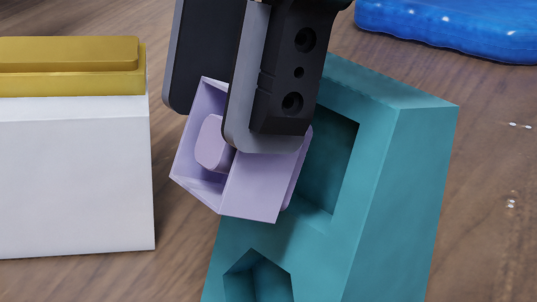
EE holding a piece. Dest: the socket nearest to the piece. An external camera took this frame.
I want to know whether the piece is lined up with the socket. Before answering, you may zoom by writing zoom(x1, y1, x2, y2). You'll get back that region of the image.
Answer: zoom(120, 0, 390, 270)
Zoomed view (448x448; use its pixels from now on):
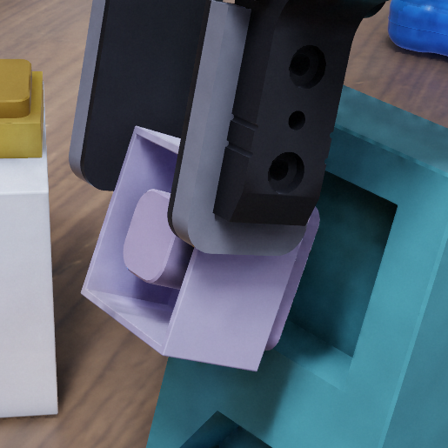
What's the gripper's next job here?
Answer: Swing the piece's rear end 16° down in the image and 10° towards the camera, pivoting on its leading end. Roll it 5° clockwise, as seen from its rear end. Move the piece 2 mm towards the camera. Then guide it straight in.
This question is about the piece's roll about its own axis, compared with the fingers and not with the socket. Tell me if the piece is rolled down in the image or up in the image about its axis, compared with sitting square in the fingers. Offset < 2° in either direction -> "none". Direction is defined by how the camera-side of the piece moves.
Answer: none
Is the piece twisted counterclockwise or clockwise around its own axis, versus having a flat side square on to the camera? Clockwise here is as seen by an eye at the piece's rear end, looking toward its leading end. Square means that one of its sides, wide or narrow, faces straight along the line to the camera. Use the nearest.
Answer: Clockwise
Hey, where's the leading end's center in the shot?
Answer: [259, 260]
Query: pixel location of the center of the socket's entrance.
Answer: [296, 260]
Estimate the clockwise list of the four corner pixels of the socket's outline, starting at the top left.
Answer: [251, 135], [398, 204], [342, 391], [207, 308]
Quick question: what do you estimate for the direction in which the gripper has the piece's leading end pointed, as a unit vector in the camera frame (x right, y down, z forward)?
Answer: [0.79, 0.19, 0.58]
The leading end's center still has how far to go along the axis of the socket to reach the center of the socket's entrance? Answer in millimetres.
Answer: 7 mm
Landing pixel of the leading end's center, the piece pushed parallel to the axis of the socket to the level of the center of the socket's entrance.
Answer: [286, 258]
